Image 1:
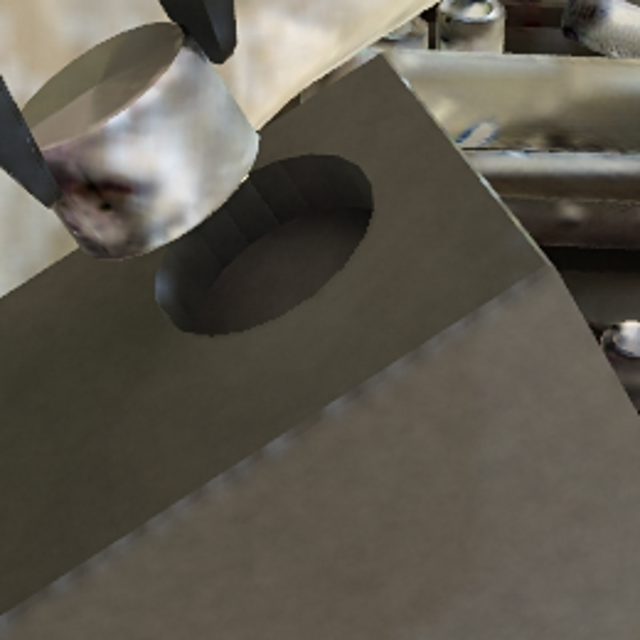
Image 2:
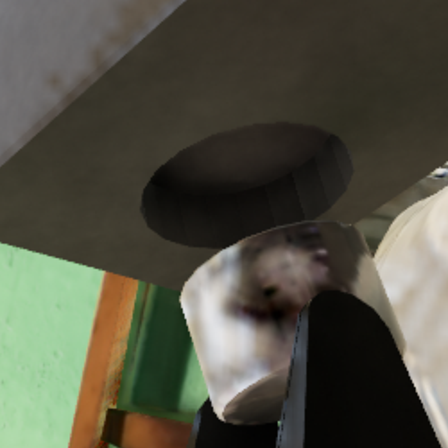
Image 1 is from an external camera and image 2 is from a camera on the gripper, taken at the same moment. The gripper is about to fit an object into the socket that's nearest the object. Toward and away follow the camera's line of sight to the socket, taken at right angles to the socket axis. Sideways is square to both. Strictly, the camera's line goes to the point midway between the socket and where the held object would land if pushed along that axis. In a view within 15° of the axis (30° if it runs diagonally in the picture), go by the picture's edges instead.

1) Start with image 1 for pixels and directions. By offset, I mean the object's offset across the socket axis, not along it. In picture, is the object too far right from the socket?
No
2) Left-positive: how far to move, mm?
-4.1 mm
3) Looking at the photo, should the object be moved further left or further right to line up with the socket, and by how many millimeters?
Further right, 4.1 mm
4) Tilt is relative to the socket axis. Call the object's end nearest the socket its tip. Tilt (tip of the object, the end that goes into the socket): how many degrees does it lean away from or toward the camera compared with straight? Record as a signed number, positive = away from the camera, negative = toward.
-8°
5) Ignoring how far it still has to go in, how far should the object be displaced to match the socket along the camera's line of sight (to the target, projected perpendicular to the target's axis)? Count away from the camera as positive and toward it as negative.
+4.5 mm
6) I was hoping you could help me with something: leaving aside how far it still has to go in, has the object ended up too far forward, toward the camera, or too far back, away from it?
forward
